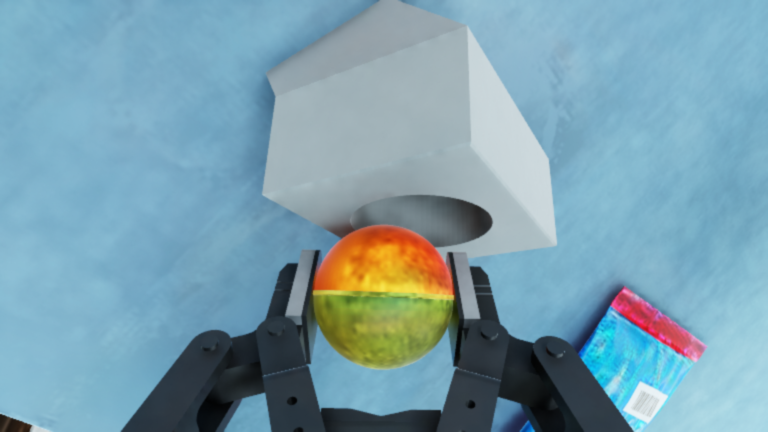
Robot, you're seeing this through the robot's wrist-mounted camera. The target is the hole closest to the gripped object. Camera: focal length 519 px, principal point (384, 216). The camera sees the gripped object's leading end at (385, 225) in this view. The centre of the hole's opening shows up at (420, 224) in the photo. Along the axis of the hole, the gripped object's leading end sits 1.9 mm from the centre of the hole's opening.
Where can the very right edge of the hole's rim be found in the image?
(491, 226)
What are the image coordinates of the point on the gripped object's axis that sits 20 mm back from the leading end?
(383, 282)
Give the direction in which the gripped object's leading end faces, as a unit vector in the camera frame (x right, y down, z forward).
[0.04, -0.99, 0.16]
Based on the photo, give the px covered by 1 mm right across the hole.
2.8
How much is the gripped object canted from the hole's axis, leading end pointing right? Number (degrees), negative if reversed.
0
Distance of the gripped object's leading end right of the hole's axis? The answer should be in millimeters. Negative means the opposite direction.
-13
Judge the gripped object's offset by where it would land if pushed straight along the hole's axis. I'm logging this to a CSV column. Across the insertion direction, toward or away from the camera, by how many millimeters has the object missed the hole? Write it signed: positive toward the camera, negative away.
3
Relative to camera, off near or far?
Near
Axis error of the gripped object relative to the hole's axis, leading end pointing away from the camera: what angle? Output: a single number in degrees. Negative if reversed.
-13
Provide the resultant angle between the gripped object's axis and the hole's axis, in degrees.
13
